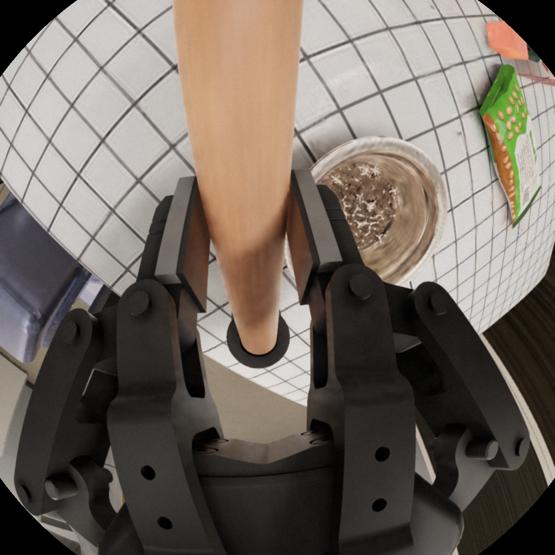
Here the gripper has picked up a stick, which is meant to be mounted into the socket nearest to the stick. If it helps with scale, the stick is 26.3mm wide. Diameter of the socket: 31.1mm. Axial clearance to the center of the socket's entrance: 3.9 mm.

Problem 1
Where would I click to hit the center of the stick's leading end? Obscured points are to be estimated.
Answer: [258, 338]
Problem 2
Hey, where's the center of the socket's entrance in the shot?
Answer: [258, 336]
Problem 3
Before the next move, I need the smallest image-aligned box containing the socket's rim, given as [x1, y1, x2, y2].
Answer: [237, 316, 278, 356]
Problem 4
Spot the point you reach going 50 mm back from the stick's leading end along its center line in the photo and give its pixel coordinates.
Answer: [255, 308]
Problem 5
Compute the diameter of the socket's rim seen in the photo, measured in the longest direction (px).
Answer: 41 px
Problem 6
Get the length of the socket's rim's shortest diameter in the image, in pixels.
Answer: 40 px
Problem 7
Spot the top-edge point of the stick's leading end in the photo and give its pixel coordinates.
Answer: [259, 322]
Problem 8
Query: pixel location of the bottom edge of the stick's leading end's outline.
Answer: [258, 355]
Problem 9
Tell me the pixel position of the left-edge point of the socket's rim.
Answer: [237, 335]
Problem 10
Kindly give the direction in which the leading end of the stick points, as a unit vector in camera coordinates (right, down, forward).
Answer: [-0.03, 0.56, 0.83]
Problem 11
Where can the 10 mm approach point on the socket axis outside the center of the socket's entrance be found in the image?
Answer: [258, 334]
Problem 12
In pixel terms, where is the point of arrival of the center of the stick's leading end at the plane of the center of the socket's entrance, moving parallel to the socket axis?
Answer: [258, 339]
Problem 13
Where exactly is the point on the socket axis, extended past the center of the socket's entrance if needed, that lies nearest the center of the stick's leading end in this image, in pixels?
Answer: [258, 335]
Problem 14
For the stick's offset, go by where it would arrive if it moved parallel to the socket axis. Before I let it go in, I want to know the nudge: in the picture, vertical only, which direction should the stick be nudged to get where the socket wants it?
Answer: Up
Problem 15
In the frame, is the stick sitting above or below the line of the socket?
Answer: Below
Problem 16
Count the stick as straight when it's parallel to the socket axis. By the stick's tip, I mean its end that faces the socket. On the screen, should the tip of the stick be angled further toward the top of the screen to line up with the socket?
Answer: Yes
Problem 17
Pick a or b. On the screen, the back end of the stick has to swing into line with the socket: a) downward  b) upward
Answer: a
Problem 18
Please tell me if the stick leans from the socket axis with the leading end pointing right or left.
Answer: Right
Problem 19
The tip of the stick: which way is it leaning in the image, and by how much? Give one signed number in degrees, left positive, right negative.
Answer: -2°
